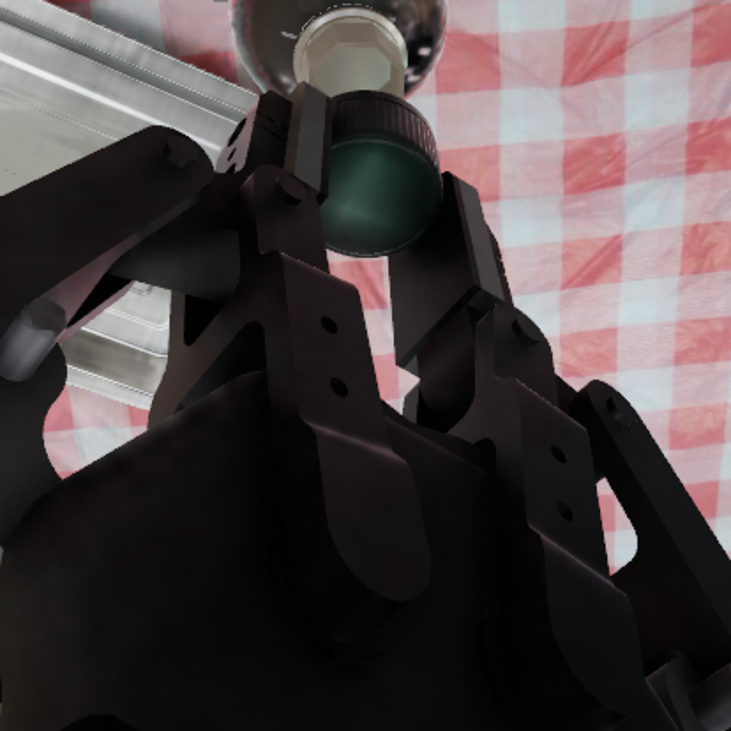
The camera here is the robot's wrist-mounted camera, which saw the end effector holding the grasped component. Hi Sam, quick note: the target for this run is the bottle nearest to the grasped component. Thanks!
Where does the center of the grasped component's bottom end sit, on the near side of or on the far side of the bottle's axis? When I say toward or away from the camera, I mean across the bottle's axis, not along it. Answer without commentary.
Far side
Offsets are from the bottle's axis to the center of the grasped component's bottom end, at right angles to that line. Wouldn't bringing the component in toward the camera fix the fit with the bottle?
Yes
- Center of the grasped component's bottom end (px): [364, 152]
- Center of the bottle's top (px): [356, 87]
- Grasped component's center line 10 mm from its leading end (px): [365, 178]
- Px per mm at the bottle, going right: 4.2
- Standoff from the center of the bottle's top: 29 mm
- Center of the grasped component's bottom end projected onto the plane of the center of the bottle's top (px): [352, 93]
